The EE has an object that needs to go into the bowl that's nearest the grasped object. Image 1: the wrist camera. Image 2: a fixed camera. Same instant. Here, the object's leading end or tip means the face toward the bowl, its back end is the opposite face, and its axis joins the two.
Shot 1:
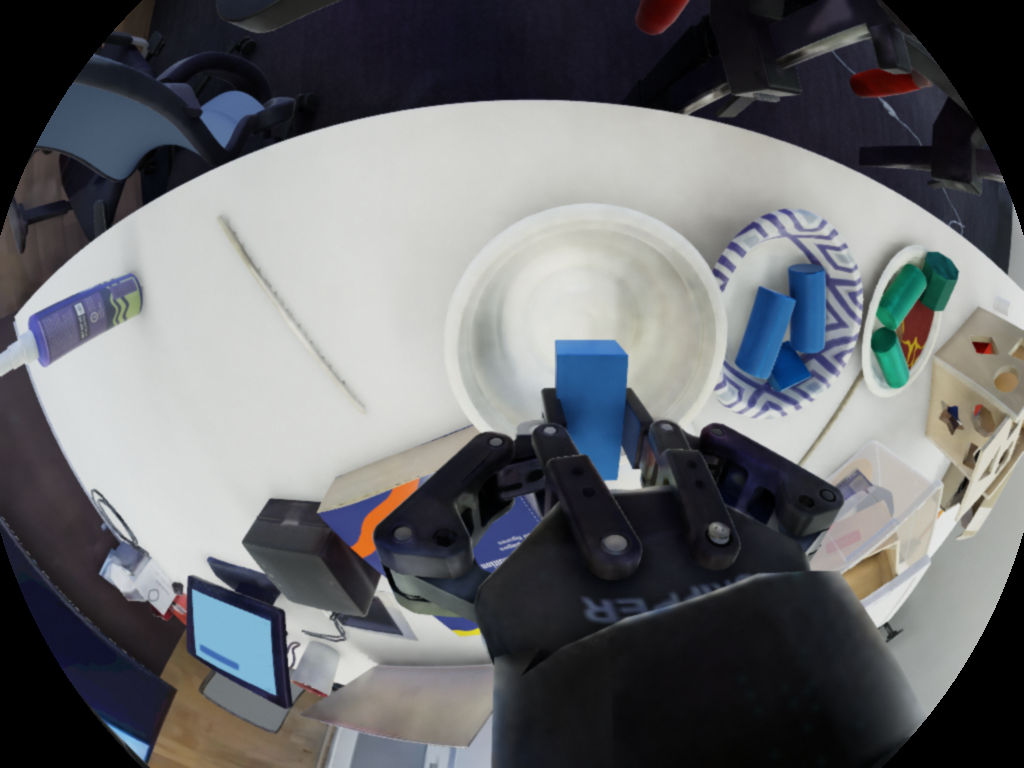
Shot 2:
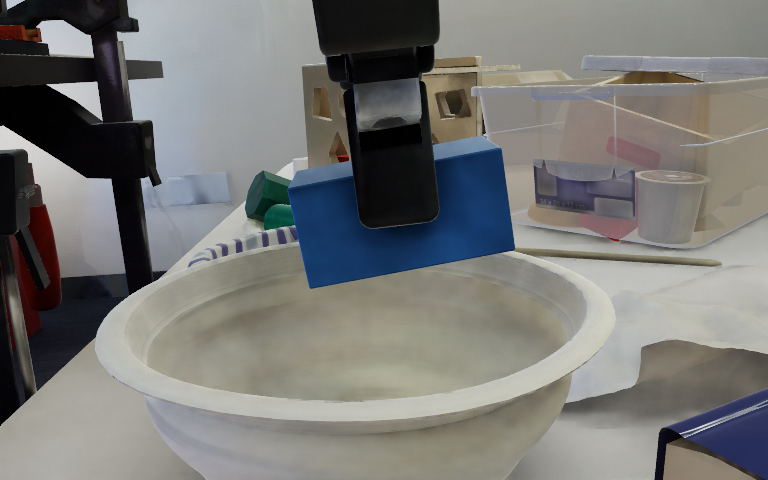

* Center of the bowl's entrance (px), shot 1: x=591, y=357
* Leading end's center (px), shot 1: x=583, y=398
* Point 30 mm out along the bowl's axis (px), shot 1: x=600, y=383
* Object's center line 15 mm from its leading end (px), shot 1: x=586, y=409
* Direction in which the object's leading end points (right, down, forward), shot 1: [0.09, -0.32, 0.94]
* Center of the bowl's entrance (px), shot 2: x=357, y=297
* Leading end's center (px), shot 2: x=408, y=255
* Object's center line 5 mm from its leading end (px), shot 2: x=405, y=240
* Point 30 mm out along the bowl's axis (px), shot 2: x=352, y=204
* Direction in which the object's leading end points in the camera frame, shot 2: [0.18, 0.95, 0.27]
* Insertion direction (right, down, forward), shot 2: [0.04, 0.97, 0.24]
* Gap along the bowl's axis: 14.1 mm
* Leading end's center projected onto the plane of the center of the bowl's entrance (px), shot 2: x=410, y=299
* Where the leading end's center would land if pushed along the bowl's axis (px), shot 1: x=580, y=385
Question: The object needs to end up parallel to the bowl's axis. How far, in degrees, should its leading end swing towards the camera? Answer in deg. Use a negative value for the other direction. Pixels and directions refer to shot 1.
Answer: 8
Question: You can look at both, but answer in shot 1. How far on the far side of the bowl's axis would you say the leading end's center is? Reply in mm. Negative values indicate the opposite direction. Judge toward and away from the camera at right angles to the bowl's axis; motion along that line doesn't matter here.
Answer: 14.1
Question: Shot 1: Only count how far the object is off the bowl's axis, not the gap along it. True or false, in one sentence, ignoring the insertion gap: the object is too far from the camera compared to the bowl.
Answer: True, it is too far from the camera.
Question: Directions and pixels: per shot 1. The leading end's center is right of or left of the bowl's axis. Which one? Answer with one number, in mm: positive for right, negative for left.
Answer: -9.5
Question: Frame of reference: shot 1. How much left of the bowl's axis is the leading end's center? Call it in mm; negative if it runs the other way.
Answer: 9.5
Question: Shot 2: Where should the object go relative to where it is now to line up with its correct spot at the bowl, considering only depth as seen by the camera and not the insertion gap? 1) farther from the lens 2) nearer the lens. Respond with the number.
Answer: 1
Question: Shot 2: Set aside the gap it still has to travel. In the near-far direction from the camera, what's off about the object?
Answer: It's too near the camera.
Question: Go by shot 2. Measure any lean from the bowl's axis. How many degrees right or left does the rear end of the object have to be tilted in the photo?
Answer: 8° right.
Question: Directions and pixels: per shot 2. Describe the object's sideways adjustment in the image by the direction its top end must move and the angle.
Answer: Right, 8°
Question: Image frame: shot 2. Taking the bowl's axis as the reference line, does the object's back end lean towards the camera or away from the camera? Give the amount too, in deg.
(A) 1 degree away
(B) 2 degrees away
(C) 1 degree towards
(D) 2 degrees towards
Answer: D
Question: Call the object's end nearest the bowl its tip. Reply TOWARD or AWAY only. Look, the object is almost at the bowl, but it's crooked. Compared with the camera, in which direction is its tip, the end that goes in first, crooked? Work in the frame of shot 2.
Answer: AWAY
